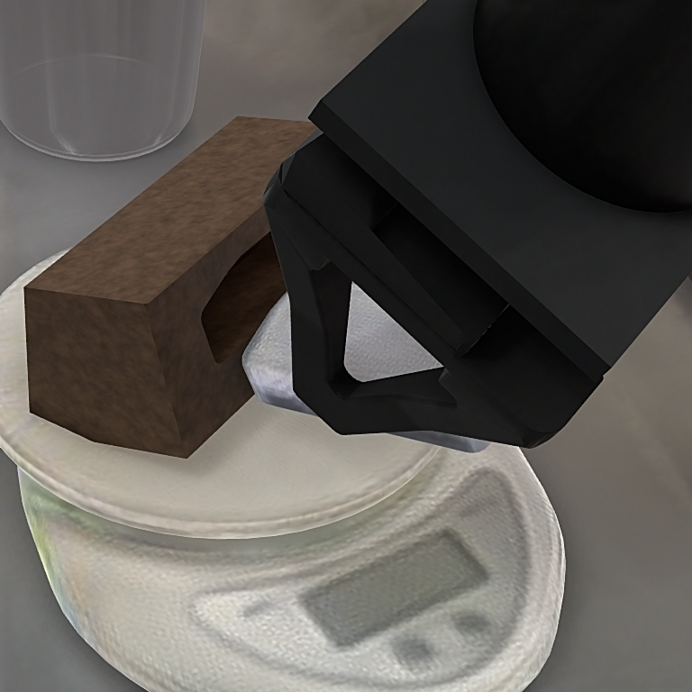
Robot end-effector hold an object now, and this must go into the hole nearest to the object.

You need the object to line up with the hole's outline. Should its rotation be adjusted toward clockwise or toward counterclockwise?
It should be adjusted toward clockwise.
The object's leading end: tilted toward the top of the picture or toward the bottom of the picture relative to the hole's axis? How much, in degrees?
4° up
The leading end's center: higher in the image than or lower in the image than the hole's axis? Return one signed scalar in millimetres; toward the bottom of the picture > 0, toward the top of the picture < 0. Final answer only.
6.1
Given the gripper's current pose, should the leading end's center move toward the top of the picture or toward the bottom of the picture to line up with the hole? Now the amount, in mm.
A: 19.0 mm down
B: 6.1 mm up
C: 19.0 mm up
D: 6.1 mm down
B
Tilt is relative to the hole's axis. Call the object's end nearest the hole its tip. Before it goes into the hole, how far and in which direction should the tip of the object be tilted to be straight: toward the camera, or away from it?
3° toward the camera
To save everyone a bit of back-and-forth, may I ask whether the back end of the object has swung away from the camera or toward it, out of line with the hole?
Toward
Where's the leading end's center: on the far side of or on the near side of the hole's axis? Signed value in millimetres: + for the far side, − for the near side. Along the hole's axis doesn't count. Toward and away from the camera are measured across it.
8.0
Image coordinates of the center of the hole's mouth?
(276, 269)
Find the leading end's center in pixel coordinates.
(311, 301)
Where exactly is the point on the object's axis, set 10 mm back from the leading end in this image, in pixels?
(347, 309)
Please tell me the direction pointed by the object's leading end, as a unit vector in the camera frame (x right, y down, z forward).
[-0.79, -0.18, 0.59]
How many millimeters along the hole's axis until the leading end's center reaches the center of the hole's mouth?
4.8 mm
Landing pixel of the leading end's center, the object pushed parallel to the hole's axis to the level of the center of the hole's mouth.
(293, 299)
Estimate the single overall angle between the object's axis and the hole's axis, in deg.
5
